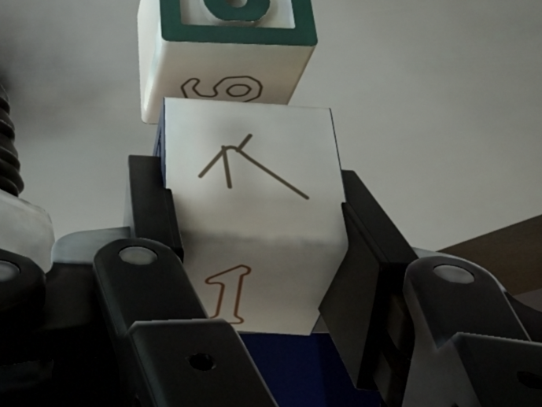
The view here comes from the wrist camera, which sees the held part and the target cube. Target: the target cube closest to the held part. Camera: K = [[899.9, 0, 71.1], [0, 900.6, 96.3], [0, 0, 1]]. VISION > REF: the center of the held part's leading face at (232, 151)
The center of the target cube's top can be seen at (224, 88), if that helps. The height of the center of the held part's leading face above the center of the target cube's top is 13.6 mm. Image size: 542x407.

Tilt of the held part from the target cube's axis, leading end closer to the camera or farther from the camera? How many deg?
Farther, 10.7°

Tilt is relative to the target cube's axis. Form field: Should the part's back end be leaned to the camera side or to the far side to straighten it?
The back end should be leaned 10.7° to the far side.

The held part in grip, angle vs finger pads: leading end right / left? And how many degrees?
Right, 0.2°

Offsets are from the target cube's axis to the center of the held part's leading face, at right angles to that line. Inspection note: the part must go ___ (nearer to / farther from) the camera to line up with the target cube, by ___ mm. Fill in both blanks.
Nearer to, 1.6 mm

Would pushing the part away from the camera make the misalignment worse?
Yes

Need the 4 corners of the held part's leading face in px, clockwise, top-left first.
(163, 94), (330, 104), (292, 202), (145, 193)

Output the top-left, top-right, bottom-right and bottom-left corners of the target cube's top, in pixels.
(161, 41), (320, 46), (279, 128), (141, 124)

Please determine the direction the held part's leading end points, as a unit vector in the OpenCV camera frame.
[0.04, -0.74, 0.67]

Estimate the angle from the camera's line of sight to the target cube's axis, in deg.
57.9°

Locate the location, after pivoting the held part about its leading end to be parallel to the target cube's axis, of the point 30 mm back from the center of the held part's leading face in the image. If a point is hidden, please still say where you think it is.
(247, 302)
